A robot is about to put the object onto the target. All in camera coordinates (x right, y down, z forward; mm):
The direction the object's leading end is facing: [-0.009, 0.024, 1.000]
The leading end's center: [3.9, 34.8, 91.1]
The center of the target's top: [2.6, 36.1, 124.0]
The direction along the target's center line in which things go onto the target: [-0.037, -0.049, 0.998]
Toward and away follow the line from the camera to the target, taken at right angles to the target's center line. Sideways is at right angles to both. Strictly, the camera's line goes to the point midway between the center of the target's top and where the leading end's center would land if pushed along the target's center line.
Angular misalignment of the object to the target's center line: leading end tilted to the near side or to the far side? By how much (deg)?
Far side, 4°
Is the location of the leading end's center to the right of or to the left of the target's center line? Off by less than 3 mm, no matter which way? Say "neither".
neither
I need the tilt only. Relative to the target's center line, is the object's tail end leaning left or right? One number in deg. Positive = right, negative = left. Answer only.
-1
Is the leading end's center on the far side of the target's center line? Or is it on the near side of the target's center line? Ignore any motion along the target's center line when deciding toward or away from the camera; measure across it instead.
Near side
